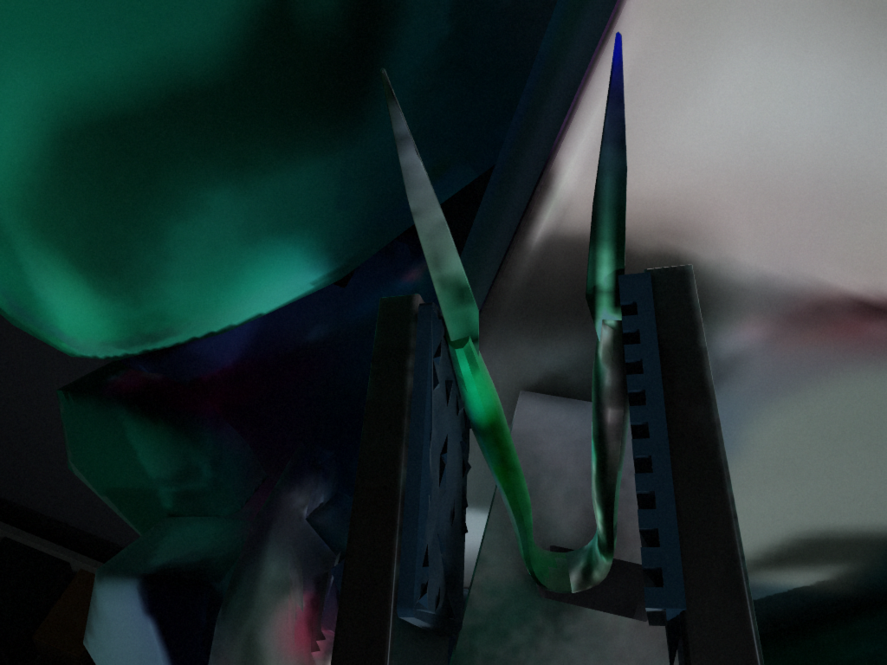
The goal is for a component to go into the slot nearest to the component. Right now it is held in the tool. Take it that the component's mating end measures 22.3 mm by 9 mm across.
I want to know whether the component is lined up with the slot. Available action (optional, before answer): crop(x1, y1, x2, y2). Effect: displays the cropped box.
crop(360, 225, 800, 665)
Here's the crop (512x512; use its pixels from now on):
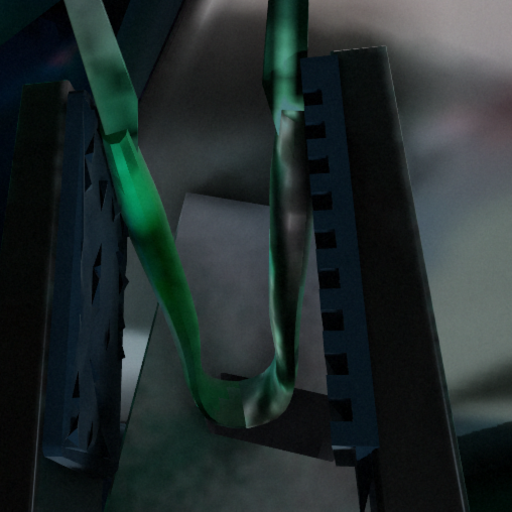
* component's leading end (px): (244, 407)
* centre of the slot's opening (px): (274, 414)
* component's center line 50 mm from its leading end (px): (221, 242)
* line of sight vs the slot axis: 28°
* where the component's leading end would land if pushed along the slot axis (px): (243, 412)
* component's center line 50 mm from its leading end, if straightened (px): (271, 237)
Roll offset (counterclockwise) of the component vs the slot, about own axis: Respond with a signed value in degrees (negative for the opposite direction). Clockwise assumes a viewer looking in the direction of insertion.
17
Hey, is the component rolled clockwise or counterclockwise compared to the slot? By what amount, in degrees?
counterclockwise, 17°
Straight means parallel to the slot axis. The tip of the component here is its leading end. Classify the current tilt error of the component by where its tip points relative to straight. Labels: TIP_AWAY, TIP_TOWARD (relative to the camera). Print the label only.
TIP_AWAY
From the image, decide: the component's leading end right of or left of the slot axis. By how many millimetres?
left, 5.5 mm
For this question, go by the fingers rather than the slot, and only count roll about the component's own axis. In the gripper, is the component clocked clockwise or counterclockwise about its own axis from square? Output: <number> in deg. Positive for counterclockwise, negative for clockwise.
9
